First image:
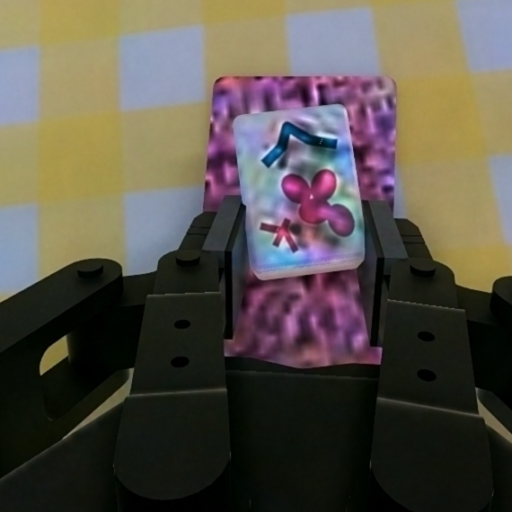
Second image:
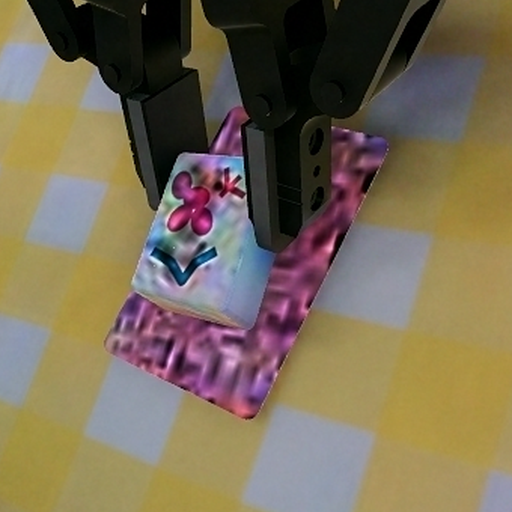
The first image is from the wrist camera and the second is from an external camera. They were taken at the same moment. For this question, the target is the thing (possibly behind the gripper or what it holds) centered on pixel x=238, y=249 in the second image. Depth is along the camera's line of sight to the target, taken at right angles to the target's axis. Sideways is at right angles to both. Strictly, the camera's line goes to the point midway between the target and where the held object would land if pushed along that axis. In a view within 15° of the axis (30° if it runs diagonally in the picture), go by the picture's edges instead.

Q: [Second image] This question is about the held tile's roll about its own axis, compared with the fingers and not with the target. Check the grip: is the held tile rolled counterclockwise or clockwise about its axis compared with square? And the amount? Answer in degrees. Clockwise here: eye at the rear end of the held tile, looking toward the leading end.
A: Counterclockwise, 9°

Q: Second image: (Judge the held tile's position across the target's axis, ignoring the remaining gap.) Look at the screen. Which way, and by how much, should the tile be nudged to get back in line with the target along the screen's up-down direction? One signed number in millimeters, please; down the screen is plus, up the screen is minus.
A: -2.3 mm

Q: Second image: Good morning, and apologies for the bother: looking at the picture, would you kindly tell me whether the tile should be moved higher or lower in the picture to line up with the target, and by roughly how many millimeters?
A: Higher, by 2.3 mm

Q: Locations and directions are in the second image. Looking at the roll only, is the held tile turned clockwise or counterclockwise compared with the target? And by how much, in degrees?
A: Counterclockwise, 9°

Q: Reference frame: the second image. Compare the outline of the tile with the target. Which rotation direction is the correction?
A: Clockwise
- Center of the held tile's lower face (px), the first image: (298, 201)
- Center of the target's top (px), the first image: (298, 212)
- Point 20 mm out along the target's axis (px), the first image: (298, 197)
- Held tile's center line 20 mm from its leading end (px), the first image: (298, 184)
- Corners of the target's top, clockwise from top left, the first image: (213, 71), (396, 76), (397, 377), (188, 364)
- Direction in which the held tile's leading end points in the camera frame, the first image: [0.06, 0.27, 0.96]
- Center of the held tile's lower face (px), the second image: (230, 252)
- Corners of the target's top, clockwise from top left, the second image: (228, 101), (393, 139), (251, 429), (100, 347)
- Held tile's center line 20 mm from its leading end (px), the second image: (198, 225)
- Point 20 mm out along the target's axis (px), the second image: (208, 222)
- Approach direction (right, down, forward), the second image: [0.47, 0.33, 0.82]
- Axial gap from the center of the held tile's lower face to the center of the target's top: 3.5 mm
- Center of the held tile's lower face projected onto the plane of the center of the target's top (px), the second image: (235, 256)
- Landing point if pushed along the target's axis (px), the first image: (298, 204)

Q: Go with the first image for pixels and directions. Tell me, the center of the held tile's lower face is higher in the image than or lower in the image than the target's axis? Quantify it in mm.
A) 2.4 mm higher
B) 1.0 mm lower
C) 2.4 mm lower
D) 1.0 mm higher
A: A
